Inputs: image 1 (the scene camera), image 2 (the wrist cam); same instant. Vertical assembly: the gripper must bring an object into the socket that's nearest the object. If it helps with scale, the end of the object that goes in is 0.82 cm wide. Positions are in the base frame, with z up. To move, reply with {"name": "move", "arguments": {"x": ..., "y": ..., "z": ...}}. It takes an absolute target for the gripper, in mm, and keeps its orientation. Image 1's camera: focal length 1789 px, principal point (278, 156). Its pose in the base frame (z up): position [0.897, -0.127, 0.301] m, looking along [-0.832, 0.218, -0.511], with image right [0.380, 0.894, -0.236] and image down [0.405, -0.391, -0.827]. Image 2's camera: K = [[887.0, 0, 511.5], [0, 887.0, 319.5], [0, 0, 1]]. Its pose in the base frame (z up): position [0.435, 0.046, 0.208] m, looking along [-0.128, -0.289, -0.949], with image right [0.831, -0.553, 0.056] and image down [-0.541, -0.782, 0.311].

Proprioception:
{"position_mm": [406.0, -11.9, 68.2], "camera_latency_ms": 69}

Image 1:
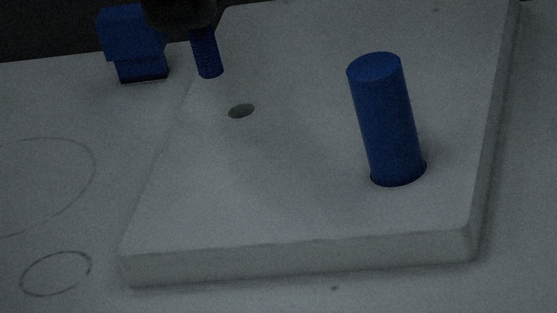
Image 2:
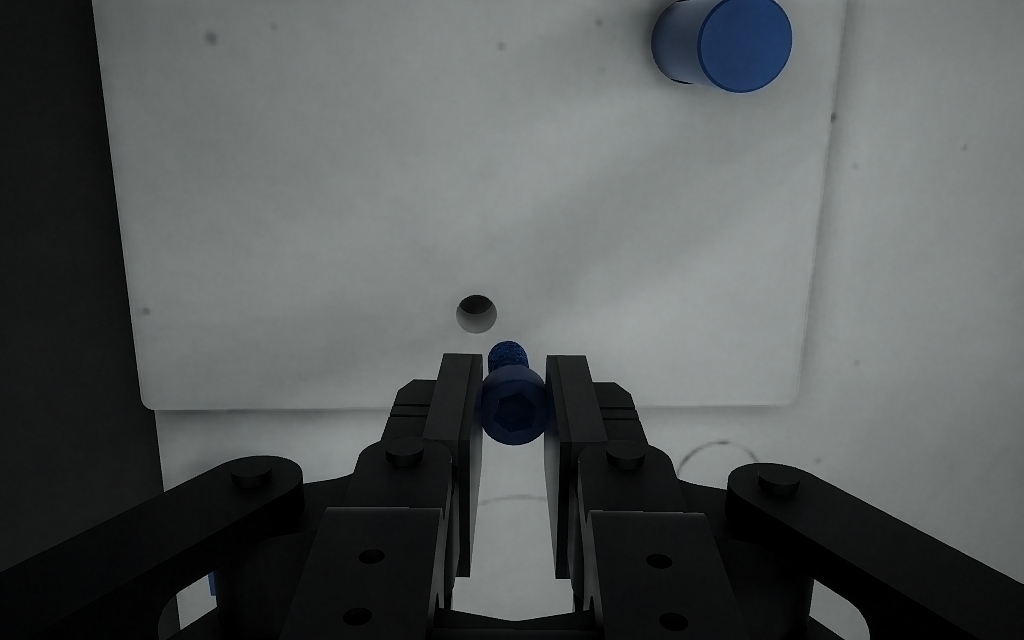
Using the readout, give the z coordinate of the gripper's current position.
68.2 mm
